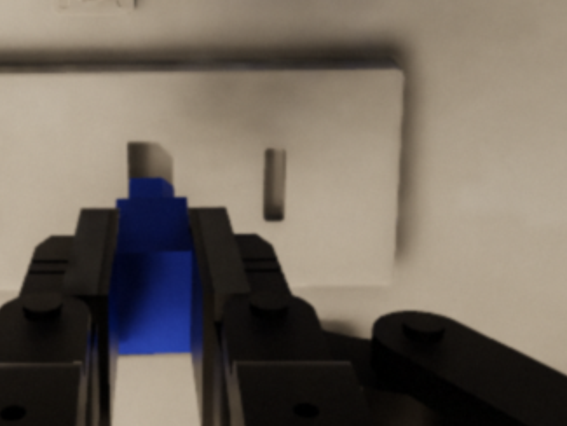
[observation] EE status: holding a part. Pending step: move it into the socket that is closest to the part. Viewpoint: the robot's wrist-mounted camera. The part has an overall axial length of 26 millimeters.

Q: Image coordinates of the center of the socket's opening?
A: (151, 183)

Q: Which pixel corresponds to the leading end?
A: (152, 214)

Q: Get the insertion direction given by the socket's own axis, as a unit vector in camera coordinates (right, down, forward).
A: [-0.02, -0.20, 0.98]

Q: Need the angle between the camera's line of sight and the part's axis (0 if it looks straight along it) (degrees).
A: 34°

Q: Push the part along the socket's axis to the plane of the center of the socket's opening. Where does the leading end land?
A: (149, 175)

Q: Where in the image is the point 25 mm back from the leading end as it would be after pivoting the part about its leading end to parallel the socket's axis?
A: (156, 271)

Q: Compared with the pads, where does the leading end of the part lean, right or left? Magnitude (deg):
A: 0°

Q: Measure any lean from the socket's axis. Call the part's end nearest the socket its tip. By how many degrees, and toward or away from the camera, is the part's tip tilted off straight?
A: 13 degrees, toward the camera.

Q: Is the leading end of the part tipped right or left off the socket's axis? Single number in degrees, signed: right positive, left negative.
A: +2

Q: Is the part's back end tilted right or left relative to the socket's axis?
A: left

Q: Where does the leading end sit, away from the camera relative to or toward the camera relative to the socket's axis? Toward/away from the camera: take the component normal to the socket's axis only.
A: toward

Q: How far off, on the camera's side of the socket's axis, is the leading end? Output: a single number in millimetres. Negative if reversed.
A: +2
